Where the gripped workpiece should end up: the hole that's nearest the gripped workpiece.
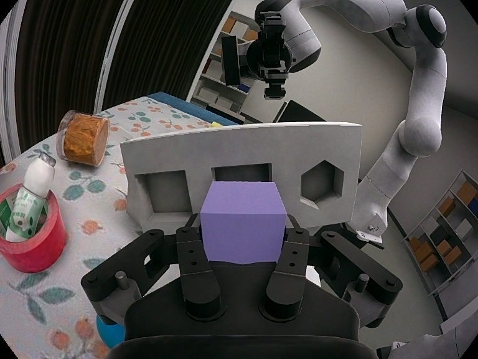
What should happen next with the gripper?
Twist the gripped workpiece 5° counterclockwise, as seen from its back end. Shift the gripped workpiece 1.3 mm right and 10.5 mm closer to the camera. Then push it straight in.
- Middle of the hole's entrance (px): x=243, y=193
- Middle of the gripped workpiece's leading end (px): x=242, y=209
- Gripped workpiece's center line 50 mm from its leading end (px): x=242, y=247
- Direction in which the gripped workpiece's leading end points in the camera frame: [0.02, -0.35, 0.94]
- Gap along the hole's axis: 9.3 mm
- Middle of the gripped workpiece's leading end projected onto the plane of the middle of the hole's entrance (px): x=242, y=204
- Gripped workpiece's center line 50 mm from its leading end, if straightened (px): x=245, y=246
